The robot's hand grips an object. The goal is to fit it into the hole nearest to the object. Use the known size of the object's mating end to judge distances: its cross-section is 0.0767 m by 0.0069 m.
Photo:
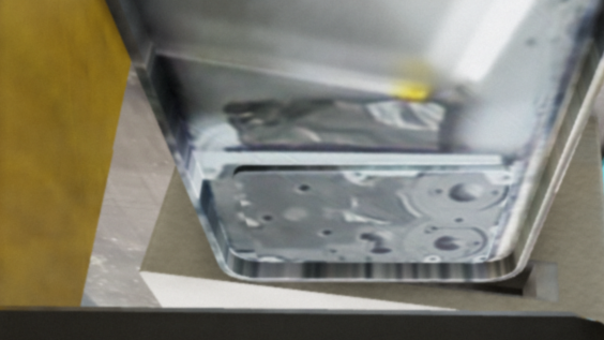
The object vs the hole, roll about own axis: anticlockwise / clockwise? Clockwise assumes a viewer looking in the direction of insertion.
anticlockwise
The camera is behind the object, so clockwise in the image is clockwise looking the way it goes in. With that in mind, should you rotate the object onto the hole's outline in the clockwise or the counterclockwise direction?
Rotate it in the clockwise direction.
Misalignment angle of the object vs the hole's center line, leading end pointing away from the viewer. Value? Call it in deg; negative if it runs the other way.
-1
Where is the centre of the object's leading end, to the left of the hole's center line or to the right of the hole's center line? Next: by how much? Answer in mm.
4.0 mm left
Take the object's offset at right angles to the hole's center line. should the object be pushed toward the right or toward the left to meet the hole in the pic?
toward the right
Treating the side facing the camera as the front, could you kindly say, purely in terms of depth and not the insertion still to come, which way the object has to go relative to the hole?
Toward the back
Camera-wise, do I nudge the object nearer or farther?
farther
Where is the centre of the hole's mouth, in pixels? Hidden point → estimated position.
(384, 262)
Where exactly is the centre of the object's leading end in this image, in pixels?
(369, 270)
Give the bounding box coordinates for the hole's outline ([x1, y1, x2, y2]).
[236, 229, 536, 297]
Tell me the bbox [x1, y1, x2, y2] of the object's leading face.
[241, 258, 500, 282]
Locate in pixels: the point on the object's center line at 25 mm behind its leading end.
(369, 222)
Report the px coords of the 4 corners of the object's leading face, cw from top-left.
(243, 258), (497, 258), (500, 282), (241, 281)
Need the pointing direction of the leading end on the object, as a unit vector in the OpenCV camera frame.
[0.04, 0.56, 0.83]
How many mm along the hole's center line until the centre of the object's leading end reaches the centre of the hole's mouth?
1.2 mm
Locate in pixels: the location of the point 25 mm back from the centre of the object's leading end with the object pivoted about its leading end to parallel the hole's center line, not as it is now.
(370, 224)
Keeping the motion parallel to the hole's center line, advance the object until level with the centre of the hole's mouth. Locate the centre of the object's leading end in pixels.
(369, 272)
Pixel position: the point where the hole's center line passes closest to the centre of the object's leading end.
(384, 260)
